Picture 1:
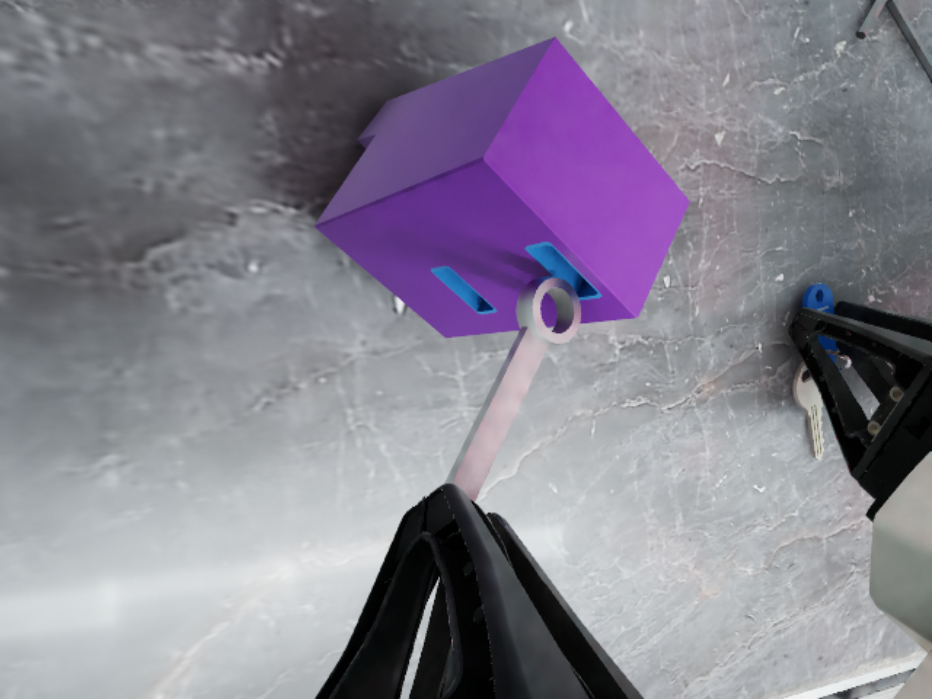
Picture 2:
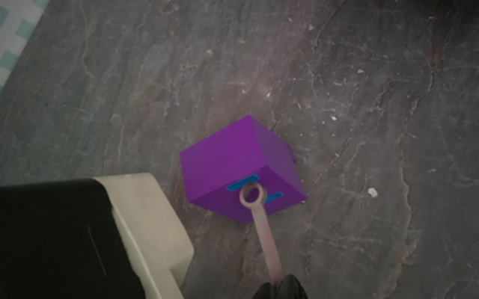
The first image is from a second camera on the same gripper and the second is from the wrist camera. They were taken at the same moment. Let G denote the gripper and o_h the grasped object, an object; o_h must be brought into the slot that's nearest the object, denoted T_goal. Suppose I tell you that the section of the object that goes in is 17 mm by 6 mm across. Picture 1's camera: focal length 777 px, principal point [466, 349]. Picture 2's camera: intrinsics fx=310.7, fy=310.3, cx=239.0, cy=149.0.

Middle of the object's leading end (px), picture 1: [562, 284]
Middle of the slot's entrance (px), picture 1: [563, 272]
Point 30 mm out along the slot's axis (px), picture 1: [512, 374]
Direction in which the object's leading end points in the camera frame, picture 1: [0.43, -0.83, 0.37]
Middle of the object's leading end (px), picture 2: [249, 183]
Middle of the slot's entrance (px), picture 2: [242, 182]
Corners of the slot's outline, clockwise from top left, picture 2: [226, 187], [253, 174], [259, 178], [233, 190]
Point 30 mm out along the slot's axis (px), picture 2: [255, 228]
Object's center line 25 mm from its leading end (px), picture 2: [260, 220]
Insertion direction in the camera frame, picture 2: [-0.24, -0.82, 0.52]
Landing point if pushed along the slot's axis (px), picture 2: [249, 182]
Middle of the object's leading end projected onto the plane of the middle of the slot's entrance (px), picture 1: [563, 281]

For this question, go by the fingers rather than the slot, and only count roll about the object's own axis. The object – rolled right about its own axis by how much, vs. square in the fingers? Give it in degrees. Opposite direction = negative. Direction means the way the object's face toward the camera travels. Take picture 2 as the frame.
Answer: 1

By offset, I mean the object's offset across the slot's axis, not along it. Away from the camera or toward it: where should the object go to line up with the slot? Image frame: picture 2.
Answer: Toward it

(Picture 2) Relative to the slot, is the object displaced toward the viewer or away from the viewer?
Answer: Away from the viewer

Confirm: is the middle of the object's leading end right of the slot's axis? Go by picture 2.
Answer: Yes

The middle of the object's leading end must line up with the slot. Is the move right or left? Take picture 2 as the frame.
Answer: Left

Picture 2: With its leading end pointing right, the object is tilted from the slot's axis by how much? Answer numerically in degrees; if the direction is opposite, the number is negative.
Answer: -1

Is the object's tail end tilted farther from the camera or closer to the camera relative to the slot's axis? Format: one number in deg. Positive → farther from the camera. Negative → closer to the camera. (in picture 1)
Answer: 0
